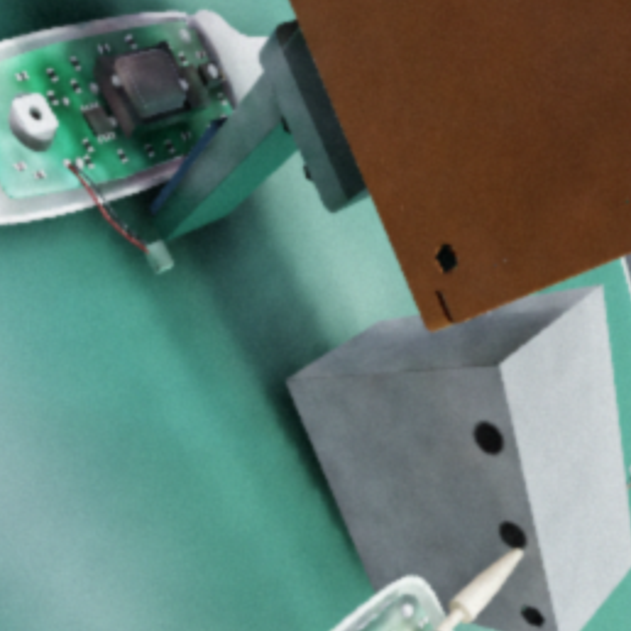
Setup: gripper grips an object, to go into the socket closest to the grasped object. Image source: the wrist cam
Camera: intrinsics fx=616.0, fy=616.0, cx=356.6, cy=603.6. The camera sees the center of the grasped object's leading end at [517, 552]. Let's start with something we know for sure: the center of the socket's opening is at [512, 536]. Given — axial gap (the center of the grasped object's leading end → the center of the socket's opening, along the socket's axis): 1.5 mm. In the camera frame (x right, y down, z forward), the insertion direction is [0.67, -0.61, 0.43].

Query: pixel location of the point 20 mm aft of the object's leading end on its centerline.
[471, 600]
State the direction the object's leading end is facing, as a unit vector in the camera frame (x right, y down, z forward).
[0.66, -0.61, 0.44]
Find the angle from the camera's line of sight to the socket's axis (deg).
49.9
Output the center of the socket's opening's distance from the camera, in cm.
16.0 cm
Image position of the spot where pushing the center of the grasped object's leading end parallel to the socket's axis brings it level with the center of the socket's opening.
[520, 549]
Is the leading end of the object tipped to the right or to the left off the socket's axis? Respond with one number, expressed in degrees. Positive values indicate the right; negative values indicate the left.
-0.1
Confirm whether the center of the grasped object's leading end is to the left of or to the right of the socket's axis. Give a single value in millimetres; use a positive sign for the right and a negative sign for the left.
+4
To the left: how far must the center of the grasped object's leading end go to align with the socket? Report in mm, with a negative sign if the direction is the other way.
+4
